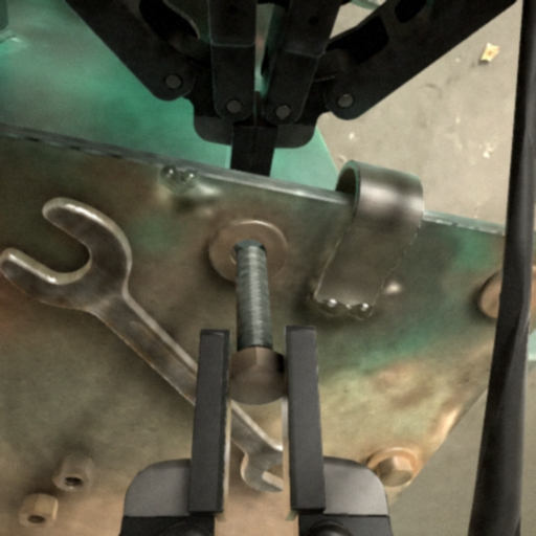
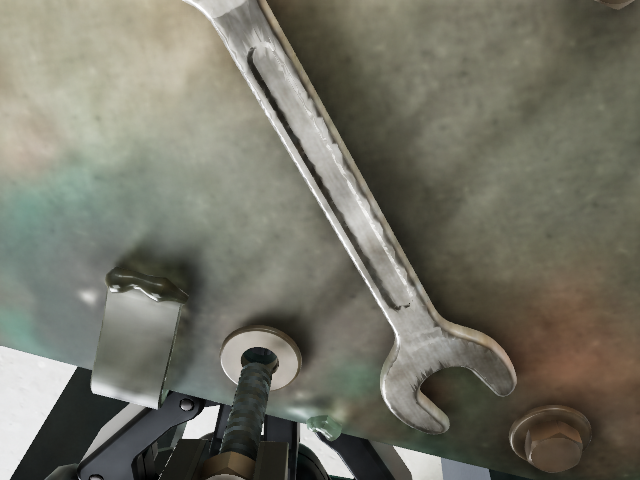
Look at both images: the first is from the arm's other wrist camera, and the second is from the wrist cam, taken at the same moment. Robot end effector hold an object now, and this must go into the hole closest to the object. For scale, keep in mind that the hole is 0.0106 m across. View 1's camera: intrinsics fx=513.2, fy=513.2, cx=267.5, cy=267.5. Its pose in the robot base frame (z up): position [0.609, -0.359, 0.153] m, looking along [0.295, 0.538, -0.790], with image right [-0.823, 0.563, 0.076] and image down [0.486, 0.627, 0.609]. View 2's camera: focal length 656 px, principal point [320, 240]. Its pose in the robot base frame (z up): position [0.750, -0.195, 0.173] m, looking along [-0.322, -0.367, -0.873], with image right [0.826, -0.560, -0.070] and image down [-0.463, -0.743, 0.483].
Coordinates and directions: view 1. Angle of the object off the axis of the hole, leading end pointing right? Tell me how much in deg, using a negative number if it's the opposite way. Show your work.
Leading end at [250, 256]
30 mm back along its center line: [254, 333]
If it were straight, that would be at [256, 326]
The difference has a component of 3.0 px left
At about 3.95 px/mm, that's 3.0 / 3.95 = 0.8 mm
Its back end leans asin(0.8 / 30) = 2° that way, so its leading end points right
Answer: 2
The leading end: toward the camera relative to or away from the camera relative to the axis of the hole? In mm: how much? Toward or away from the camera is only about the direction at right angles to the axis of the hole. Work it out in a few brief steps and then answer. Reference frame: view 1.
View 1: leading end at [250, 256], hole at [248, 254]
View 2: leading end at [256, 374], hole at [259, 362]
Let g be the gap along the axis, d the offset away from view 1's camera, and s the offset to the right in view 1
s ≈ 0.6 mm
In view 1 it looks 0.5 mm out along the axis: 0.59 g + 0.81 d = 0.5
In view 2 it looks 3.5 mm out along the axis: 0.65 g - 0.73 d + 0.2 s = 3.5
Solving: g = 3.2 mm, d = -1.7 mm
Answer: 1.7 mm toward
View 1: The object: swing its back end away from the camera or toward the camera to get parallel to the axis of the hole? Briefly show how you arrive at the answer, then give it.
Leading end at [250, 256]
30 mm back along its center line: [254, 333]
If it were straight, that would be at [256, 326]
The difference has a component of 7.5 px away from the camera
At about 2.83 px/mm, that's 7.5 / 2.83 = 2.7 mm
Its back end leans asin(2.7 / 30) = 5° that way, so its leading end points toward the camera
Answer: toward
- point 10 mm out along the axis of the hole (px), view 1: [250, 274]
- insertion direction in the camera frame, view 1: [-0.08, -0.61, 0.79]
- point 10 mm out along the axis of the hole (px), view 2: [254, 385]
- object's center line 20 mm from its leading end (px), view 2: [246, 420]
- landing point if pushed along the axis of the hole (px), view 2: [258, 366]
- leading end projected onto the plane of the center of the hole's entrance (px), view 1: [250, 249]
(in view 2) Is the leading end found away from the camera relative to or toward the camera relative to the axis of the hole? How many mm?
1.8 mm away
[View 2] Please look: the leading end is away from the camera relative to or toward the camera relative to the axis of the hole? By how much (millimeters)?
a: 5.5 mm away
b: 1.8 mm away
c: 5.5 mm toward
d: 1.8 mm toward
b
